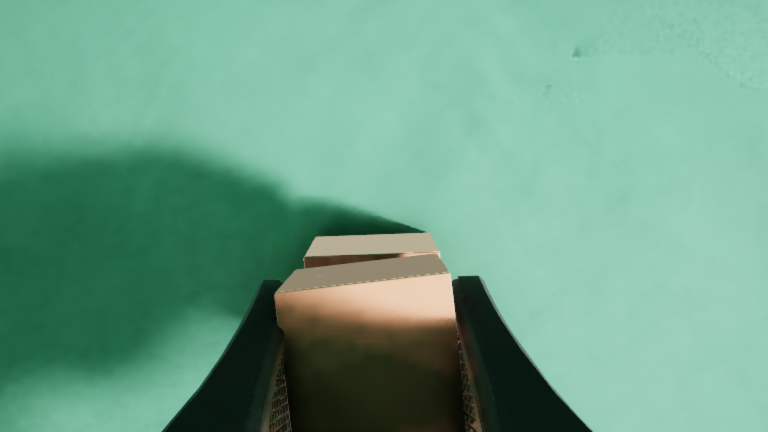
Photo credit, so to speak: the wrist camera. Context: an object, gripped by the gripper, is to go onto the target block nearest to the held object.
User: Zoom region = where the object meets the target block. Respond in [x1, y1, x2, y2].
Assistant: [250, 150, 510, 410]
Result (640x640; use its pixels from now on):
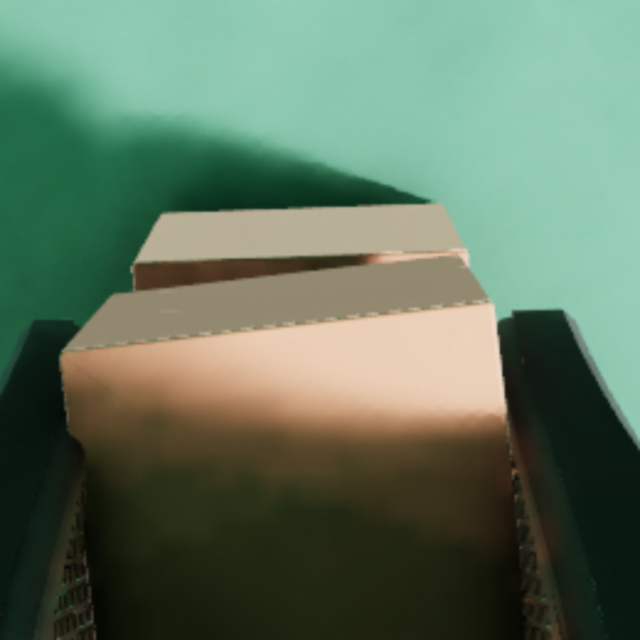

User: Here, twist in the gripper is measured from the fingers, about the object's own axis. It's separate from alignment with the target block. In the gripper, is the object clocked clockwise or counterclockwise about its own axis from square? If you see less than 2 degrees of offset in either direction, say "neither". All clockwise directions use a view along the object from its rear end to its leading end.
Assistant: Counterclockwise

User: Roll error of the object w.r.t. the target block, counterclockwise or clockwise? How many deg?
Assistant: Counterclockwise, 5 degrees

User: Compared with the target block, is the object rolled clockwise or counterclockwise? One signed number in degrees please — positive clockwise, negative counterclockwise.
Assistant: -5

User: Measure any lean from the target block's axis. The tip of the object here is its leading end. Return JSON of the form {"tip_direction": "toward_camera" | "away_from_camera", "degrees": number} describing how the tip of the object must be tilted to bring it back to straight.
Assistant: {"tip_direction": "toward_camera", "degrees": 4}

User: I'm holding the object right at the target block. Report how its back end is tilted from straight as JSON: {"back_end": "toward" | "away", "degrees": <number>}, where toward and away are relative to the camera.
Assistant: {"back_end": "toward", "degrees": 4}

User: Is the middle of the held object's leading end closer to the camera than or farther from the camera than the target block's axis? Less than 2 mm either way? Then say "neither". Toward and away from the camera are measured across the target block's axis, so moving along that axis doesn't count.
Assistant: neither

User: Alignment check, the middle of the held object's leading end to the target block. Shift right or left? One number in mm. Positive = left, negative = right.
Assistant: 0.0

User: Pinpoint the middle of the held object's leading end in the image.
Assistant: (305, 441)

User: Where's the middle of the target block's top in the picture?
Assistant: (306, 414)

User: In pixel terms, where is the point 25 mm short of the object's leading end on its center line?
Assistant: (301, 516)

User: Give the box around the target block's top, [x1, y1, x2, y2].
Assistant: [129, 248, 478, 577]

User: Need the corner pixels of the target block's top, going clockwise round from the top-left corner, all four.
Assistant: (129, 261), (470, 248), (478, 564), (145, 577)

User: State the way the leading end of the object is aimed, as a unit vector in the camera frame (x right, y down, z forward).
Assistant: [0.00, -0.06, 1.00]

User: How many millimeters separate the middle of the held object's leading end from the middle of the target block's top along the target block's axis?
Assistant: 8.5 mm

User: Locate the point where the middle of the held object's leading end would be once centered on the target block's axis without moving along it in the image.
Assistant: (305, 440)

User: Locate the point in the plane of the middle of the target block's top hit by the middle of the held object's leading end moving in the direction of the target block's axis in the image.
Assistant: (305, 414)

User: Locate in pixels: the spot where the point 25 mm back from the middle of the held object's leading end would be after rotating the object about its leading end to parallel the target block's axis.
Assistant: (303, 538)

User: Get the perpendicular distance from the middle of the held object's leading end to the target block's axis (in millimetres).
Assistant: 0.1 mm
